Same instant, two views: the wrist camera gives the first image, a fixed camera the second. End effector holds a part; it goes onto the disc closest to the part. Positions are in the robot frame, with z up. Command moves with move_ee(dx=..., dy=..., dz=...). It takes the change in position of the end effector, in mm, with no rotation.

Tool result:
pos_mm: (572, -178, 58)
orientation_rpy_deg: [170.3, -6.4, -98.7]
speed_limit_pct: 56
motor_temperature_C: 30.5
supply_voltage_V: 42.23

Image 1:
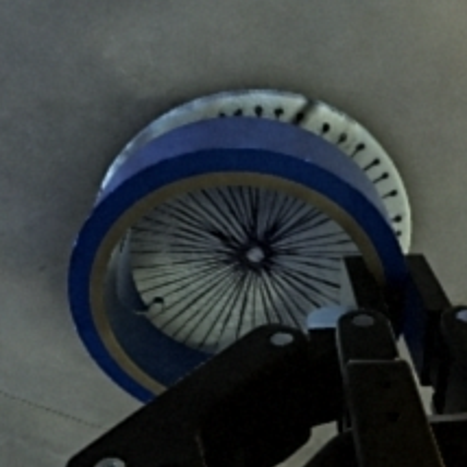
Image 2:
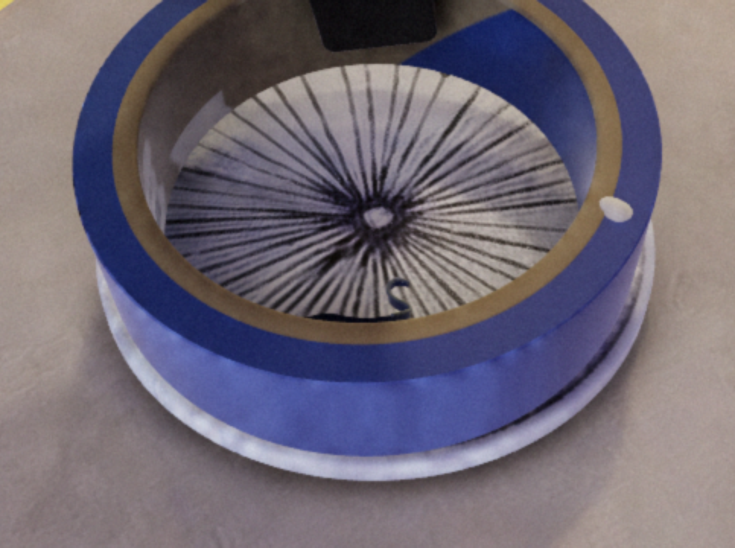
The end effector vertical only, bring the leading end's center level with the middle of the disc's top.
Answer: move_ee(dx=0, dy=0, dz=-7)
